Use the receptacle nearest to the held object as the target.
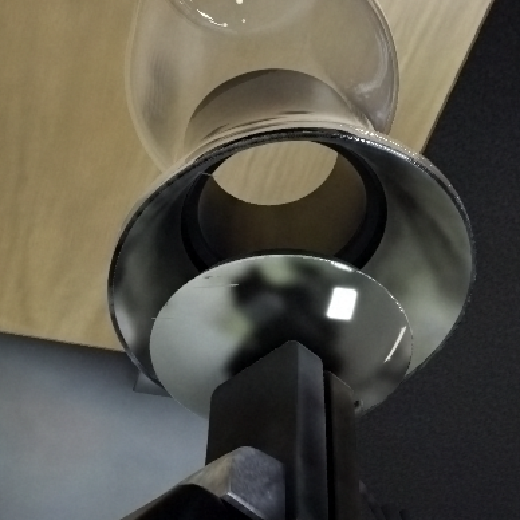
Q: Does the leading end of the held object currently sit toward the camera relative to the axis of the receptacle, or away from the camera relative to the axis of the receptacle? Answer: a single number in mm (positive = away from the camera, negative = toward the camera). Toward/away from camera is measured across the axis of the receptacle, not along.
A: -7
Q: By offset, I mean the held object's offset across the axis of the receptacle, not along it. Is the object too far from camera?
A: No
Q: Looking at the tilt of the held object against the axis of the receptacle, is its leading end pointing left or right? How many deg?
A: right, 6 degrees
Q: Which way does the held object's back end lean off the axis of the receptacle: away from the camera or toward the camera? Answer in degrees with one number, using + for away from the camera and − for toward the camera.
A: 4
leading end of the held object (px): [283, 326]
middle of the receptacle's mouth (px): [299, 292]
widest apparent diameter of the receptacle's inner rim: 356 px
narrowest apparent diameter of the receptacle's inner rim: 274 px
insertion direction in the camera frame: [-0.16, -0.54, 0.82]
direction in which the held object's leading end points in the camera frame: [-0.06, -0.61, 0.79]
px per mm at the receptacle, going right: 4.5
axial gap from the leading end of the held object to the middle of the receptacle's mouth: 18 mm
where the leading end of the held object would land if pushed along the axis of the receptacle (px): [275, 272]
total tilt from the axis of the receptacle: 7 degrees
